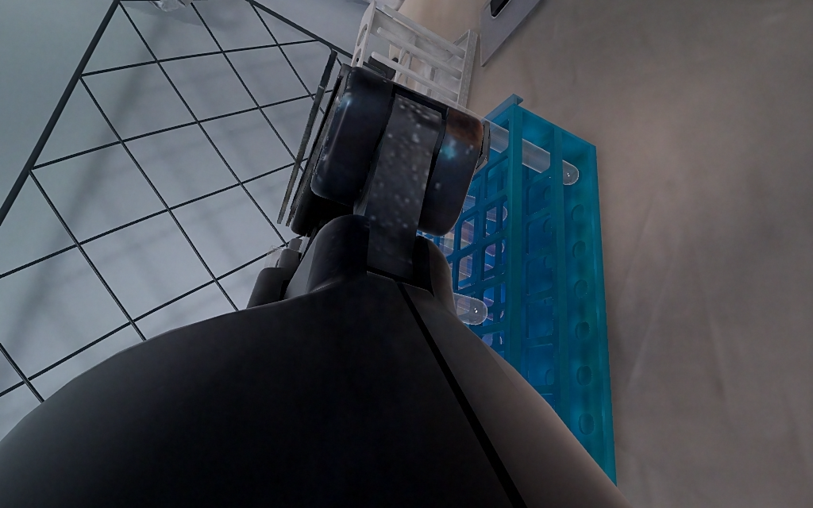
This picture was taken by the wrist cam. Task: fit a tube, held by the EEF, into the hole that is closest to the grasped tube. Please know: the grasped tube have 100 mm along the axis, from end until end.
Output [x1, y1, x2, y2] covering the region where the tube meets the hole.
[430, 260, 550, 380]
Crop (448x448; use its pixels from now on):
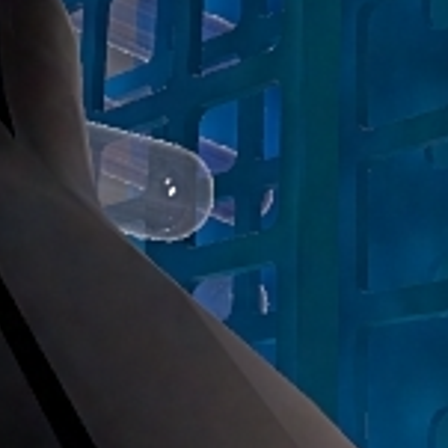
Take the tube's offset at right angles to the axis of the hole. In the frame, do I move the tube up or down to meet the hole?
up
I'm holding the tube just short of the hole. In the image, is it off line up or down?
down
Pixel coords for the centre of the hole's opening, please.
[229, 164]
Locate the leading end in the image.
[204, 201]
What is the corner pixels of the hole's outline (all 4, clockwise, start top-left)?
[185, 107], [280, 75], [277, 227], [179, 250]
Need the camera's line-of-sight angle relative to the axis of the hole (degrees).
53
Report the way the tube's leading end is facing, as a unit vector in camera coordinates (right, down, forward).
[0.87, 0.26, 0.42]
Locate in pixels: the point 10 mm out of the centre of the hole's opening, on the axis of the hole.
[164, 146]
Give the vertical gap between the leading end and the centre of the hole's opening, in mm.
2
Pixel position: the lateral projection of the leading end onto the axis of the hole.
[214, 160]
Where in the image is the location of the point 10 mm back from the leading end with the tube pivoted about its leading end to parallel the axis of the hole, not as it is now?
[138, 184]
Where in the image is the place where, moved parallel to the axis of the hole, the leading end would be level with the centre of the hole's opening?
[219, 205]
